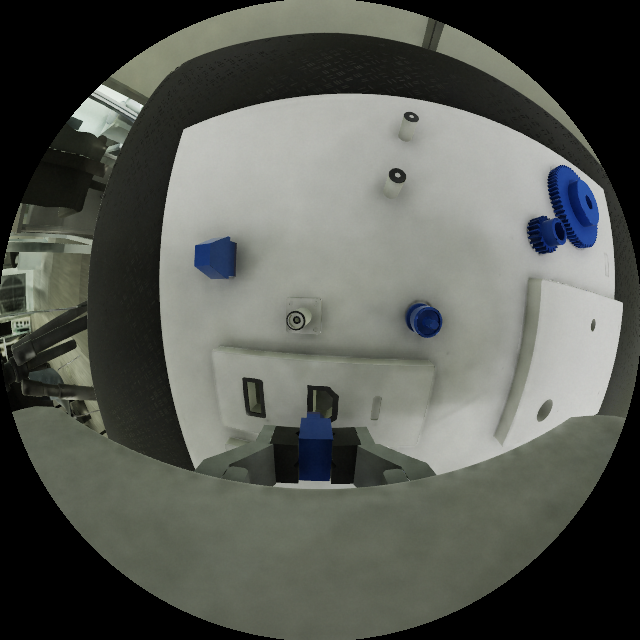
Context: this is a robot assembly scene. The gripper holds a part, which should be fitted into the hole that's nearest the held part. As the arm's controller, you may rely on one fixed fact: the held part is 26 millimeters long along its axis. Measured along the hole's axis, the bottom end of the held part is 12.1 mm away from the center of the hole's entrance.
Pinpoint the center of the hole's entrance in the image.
(322, 406)

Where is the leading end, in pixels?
(315, 427)

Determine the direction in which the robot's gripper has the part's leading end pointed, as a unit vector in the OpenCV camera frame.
[-0.02, -0.05, 1.00]

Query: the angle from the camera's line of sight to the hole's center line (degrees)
32°

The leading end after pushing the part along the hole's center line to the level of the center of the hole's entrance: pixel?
(318, 413)

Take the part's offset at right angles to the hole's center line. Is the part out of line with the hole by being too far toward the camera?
No

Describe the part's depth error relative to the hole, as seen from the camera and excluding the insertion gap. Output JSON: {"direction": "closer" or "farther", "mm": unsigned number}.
{"direction": "farther", "mm": 5}

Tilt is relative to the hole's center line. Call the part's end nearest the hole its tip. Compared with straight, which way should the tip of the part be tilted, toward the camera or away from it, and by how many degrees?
Toward the camera, 7°

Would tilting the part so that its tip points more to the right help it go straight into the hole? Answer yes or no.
yes

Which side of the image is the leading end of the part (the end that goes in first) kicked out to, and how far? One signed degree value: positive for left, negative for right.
8°
